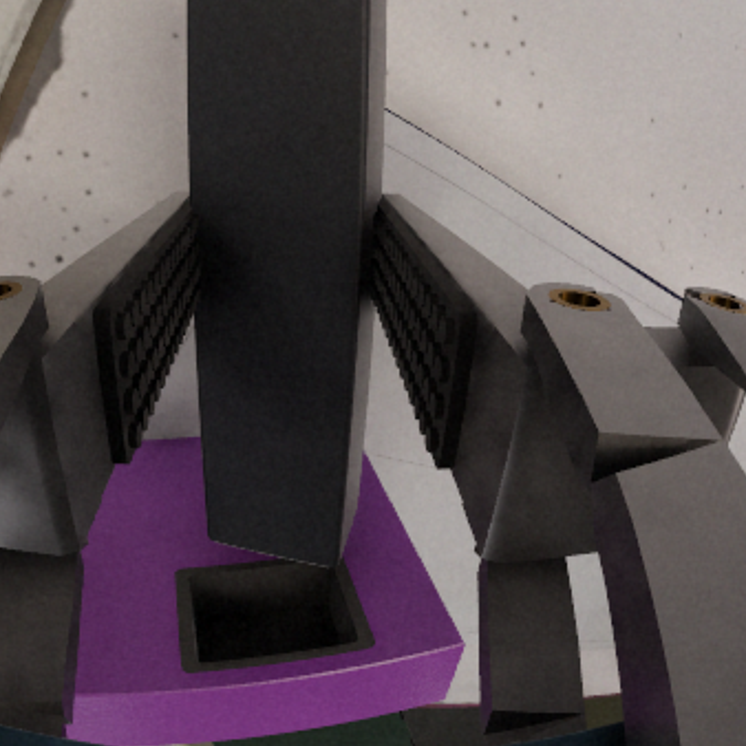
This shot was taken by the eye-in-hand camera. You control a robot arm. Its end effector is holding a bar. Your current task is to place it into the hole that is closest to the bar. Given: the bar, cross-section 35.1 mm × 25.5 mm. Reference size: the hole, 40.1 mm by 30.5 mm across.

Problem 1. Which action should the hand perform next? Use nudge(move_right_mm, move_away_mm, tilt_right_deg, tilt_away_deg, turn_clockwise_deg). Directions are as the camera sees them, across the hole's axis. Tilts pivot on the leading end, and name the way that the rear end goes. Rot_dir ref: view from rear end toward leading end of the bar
nudge(-4.0, -18.9, 0, -1, -28)
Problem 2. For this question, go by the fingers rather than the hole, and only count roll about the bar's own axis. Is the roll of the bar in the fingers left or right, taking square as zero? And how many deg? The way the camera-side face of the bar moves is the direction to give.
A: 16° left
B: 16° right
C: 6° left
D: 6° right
A
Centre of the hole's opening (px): (269,608)
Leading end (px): (284,526)
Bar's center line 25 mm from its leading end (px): (286,451)
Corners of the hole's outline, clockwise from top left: (188,575), (330,558), (360,641), (196,663)
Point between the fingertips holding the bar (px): (287,240)
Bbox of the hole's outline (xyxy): [188, 558, 360, 663]
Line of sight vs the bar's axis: 48°
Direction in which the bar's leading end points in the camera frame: [0.00, 0.93, 0.36]
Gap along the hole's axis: 12.6 mm
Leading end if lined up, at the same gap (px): (268,576)
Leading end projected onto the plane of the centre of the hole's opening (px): (284,558)
